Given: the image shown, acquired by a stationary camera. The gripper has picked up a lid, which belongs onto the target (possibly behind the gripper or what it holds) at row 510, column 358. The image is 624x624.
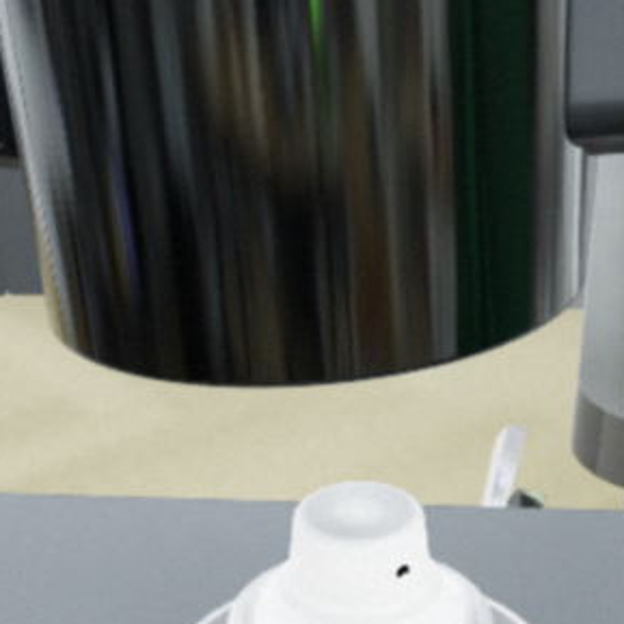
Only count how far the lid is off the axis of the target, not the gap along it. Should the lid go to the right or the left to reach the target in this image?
The right
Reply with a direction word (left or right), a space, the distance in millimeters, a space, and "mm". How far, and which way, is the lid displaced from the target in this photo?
left 4.3 mm
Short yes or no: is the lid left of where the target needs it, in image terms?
Yes
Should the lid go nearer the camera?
No
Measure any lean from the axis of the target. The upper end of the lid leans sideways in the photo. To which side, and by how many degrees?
Left, 3°
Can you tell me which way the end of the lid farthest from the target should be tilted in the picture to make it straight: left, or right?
Right
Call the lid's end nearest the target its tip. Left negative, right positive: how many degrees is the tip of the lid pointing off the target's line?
3°
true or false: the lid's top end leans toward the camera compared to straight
false
